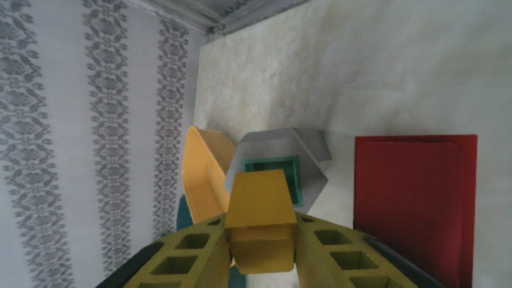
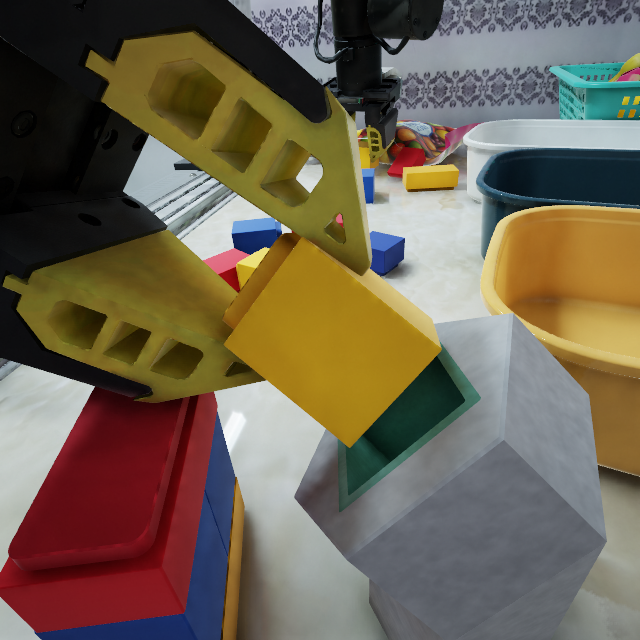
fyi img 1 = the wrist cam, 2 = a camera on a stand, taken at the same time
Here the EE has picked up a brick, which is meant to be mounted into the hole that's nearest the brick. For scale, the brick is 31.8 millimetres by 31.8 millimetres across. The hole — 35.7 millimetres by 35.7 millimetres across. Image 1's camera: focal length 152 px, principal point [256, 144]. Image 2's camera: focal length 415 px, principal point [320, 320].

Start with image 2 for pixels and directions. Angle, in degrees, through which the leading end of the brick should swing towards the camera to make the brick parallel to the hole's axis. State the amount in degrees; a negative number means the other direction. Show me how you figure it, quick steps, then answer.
If it were straight, the brick would be seen about 67° from end-on
It's seen about 78° from end-on
Its back end leans 78 - 67 = 11° further from the camera, so its leading end points nearer to the camera
So: -11

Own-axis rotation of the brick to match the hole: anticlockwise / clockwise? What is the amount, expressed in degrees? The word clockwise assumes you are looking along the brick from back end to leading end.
3° anticlockwise

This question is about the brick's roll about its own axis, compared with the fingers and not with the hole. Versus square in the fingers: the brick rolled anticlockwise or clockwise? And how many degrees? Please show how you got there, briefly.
Across its leading end, its midline runs from [356, 419] to [436, 332]
Square in the fingers, that would run from [357, 416] to [437, 333]
So it's rolled about 5° anticlockwise
So: 5° anticlockwise

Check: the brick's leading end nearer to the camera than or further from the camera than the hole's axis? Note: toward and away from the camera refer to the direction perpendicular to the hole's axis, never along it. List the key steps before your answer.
Image 2: leading end at [395, 377], hole at [393, 411]
Image 1: leading end at [261, 189], hole at [271, 184]
Let g be the gap along the axis, d the offset away from image 2's camera, and s the offset downward in image 2
s ≈ -6.8 mm
In image 2 it looks 5.4 mm out along the axis: 0.9 g + 0.44 d + 0.01 s = 5.4
In image 1 it looks 4.5 mm out along the axis: 0.53 g + 0.77 d - 0.36 s = 4.5
Solving: g = 7.2 mm, d = -2.3 mm
So: nearer
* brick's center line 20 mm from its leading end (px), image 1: [262, 214]
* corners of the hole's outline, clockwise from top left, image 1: [244, 163], [294, 159], [298, 203], [252, 205]
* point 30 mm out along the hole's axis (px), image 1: [269, 213]
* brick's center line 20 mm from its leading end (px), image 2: [335, 328]
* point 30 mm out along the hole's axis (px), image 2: [313, 336]
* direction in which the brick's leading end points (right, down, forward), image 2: [0.78, 0.63, -0.02]
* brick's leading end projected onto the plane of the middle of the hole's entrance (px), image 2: [414, 395]
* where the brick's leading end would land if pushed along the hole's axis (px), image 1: [262, 183]
